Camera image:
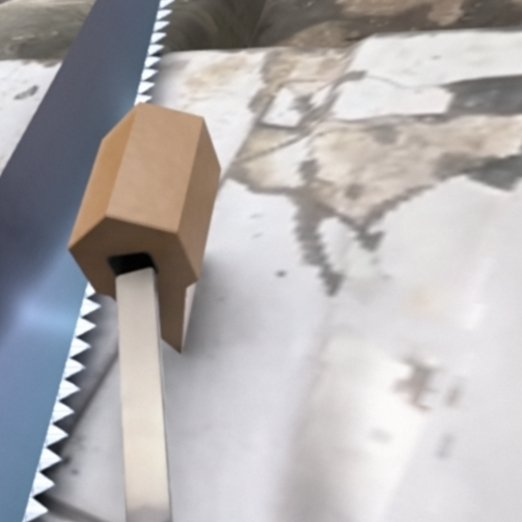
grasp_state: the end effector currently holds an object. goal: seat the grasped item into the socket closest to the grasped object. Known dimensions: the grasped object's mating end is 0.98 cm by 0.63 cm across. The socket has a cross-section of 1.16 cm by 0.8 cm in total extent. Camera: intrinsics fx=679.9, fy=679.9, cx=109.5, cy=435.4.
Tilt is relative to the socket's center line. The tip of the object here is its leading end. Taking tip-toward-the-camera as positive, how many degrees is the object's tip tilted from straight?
-3 degrees
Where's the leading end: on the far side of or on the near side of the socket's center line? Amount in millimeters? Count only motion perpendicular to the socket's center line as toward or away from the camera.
Near side, 0.3 mm
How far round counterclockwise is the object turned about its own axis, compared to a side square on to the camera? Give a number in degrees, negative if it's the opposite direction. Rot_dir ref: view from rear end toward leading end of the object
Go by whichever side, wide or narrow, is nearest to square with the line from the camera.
+8
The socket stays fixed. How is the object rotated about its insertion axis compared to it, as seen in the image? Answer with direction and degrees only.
clockwise 11 degrees
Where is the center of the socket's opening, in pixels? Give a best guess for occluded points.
(132, 265)
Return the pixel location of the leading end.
(136, 278)
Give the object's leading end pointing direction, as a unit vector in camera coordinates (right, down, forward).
[-0.03, -0.88, 0.47]
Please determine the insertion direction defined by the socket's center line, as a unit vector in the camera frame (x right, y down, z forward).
[0.22, -0.87, 0.44]
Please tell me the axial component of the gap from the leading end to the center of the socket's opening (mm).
4.0 mm
